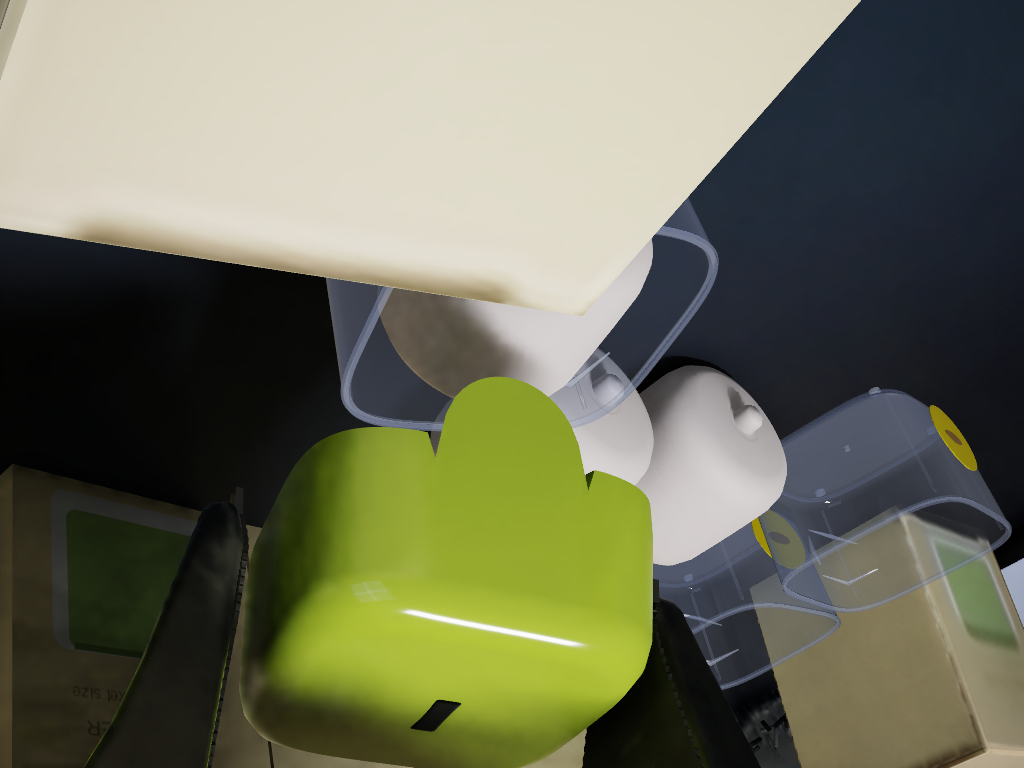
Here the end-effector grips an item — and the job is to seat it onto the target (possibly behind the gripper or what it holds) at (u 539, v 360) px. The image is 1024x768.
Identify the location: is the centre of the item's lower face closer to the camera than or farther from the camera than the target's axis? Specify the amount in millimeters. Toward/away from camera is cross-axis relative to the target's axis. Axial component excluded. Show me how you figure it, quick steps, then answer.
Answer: Leading end at [444, 478], target at [539, 360]
Gap along the axis ≈ 16.0 mm
Pushed straight on, it lands at [421, 376]
Its miss has a component of 14.8 px closer to the camera
Scale that way ≈ 4.18 px/mm
Offset = 14.8 / 4.18 = 3.5 mm
Answer: 3.5 mm closer
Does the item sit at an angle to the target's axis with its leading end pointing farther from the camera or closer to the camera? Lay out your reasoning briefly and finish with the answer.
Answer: If it were straight, the item would be seen about 61° from end-on
It's seen about 58° from end-on
Its tail end leans 61 - 58 = 3° closer to the camera, so its leading end points farther from the camera
Answer: Farther
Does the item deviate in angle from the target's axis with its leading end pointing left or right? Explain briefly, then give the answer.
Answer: Leading end at [444, 478]
30 mm back along its center line: [435, 709]
If it were straight, that would be at [497, 706]
The difference has a component of 59.8 px left
At about 9.0 px/mm, that's 59.8 / 9.0 = 6.6 mm
Its tail end leans asin(6.6 / 30) = 13° that way, so its leading end points right
Answer: Right
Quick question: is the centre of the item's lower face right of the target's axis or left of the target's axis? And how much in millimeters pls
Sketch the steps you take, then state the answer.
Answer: Leading end at [444, 478], target at [539, 360]
Gap along the axis ≈ 16.0 mm
Pushed straight on, it lands at [421, 376]
Its miss has a component of 118.9 px left
Scale that way ≈ 7.44 px/mm
Offset = 118.9 / 7.44 = 16.0 mm
Answer: 16.0 mm left
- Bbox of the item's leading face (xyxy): [359, 369, 549, 563]
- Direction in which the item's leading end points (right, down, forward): [0.00, -0.81, 0.59]
